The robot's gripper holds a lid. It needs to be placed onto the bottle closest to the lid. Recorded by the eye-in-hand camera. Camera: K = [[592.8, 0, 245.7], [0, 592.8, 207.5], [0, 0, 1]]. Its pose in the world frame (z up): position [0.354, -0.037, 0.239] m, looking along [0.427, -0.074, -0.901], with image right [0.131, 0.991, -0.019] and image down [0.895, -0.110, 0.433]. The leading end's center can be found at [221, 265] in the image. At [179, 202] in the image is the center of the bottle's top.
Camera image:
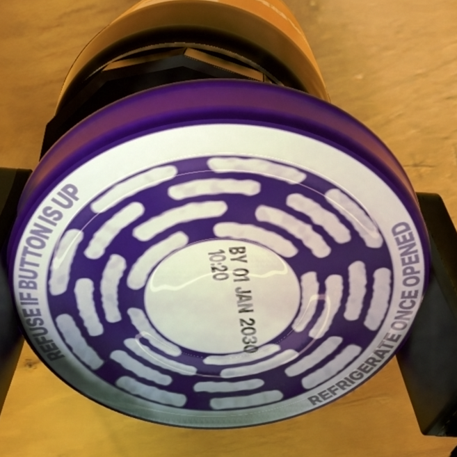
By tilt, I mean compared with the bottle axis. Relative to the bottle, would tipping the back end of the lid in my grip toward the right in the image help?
No
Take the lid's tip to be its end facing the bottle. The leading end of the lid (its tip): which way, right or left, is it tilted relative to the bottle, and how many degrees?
Left, 6°
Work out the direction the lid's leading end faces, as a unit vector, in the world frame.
[-0.17, -0.05, -0.98]
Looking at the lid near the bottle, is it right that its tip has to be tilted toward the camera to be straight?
No
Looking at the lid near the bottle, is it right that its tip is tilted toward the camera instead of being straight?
Yes
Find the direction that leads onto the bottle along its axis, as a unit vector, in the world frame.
[0.00, 0.00, -1.00]
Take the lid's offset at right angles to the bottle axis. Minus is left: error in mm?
10 mm
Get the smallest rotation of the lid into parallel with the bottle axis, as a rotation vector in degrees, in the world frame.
[3, -10, 0]
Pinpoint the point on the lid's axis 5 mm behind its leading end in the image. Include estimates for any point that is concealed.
[222, 285]
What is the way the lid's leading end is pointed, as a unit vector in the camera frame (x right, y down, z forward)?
[-0.06, -0.57, 0.82]
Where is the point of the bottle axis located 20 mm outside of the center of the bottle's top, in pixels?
[165, 251]
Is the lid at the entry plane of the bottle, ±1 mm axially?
No
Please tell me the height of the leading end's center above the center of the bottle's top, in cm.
2.4 cm
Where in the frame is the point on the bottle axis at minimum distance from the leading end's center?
[162, 262]
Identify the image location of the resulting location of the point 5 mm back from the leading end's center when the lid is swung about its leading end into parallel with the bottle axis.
[219, 281]
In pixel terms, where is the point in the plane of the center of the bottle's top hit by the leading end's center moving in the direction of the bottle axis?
[228, 204]
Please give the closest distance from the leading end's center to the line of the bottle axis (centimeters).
1.0 cm
